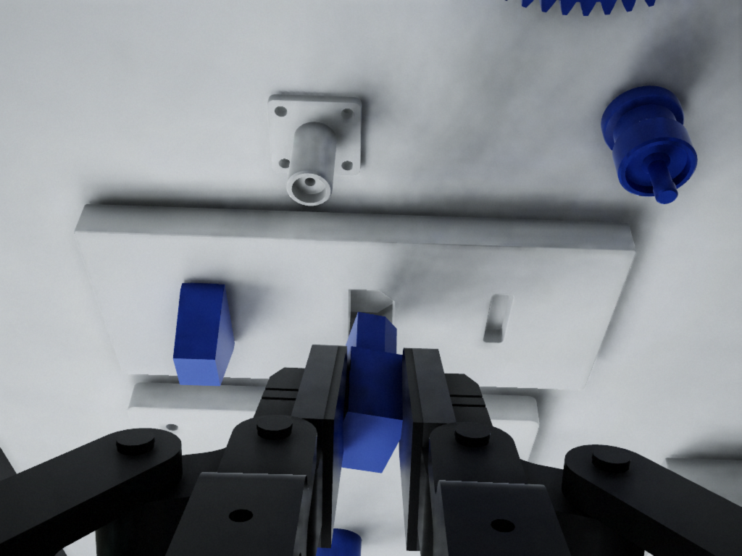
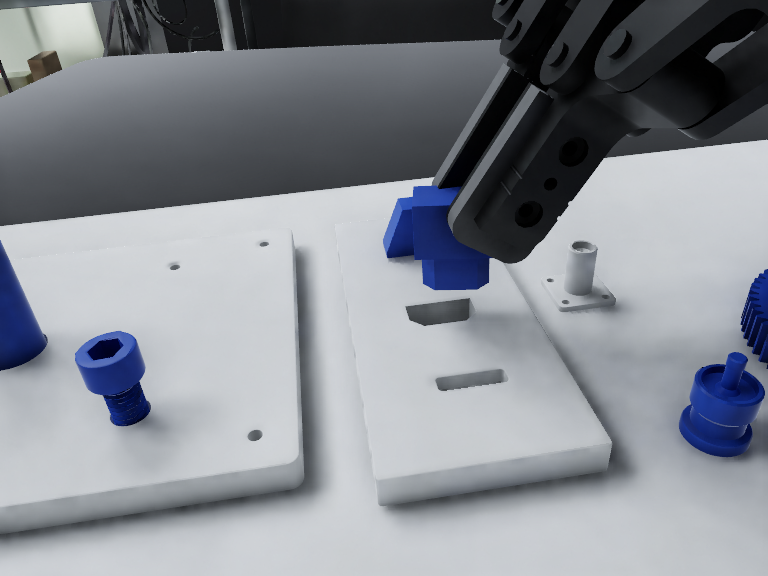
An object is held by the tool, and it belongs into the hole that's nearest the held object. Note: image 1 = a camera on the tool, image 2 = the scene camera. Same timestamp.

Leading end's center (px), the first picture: (369, 340)
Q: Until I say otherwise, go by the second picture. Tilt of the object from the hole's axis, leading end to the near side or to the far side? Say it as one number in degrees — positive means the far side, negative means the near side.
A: 0
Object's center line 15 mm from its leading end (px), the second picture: (455, 231)
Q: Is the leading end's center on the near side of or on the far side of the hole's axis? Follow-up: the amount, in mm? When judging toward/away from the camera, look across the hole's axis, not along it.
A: Far side, 1.1 mm
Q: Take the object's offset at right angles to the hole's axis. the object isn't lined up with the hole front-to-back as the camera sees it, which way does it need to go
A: forward, toward the camera
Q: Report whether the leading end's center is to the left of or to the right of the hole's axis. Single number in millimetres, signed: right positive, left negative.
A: 3.9
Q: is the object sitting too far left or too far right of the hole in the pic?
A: too far right
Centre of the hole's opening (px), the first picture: (371, 317)
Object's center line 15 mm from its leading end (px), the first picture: (367, 399)
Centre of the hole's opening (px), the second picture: (441, 312)
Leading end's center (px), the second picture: (455, 280)
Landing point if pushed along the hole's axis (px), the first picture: (370, 306)
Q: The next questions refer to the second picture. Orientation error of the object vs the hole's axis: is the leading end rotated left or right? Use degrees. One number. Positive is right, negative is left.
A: 1
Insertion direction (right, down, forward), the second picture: [0.06, 0.84, 0.54]
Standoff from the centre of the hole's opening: 9.7 mm
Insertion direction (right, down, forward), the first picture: [0.03, -0.74, 0.68]
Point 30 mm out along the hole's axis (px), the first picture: (367, 431)
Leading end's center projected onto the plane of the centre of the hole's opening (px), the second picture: (455, 309)
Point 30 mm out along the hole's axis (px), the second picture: (440, 214)
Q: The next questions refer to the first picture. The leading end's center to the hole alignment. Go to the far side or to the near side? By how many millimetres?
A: Far side, 4.0 mm
